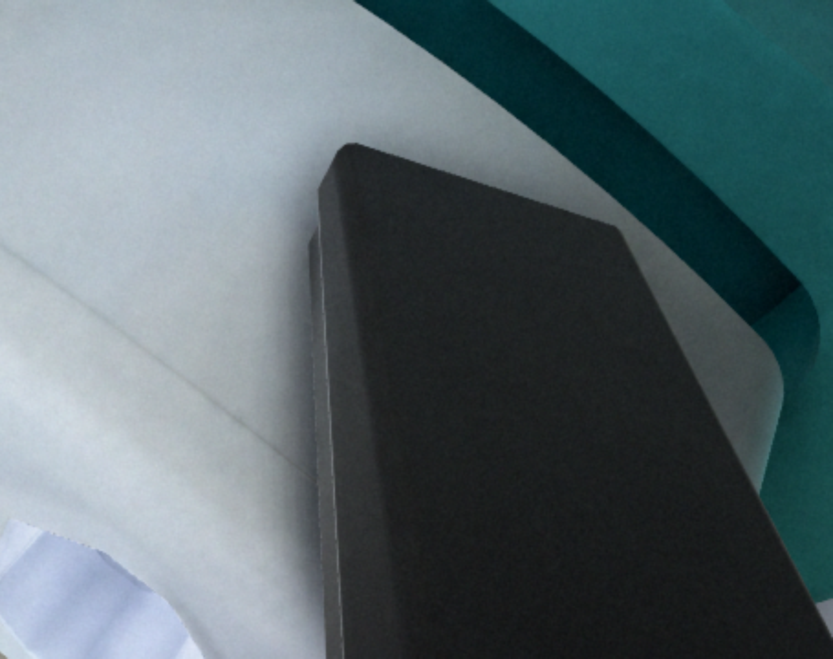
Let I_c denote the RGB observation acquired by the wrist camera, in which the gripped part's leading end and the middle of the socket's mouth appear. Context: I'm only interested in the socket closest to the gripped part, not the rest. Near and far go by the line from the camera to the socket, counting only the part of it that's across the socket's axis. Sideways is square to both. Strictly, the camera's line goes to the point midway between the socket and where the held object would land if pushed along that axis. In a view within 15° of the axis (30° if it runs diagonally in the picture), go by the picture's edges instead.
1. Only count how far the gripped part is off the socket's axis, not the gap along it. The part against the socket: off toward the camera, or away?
away
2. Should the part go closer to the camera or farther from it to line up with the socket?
Closer
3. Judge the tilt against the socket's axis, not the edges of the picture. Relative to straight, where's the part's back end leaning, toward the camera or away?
It's leaning away from the camera.
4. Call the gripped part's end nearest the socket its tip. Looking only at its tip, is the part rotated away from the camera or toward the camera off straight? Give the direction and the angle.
Toward the camera, 4°
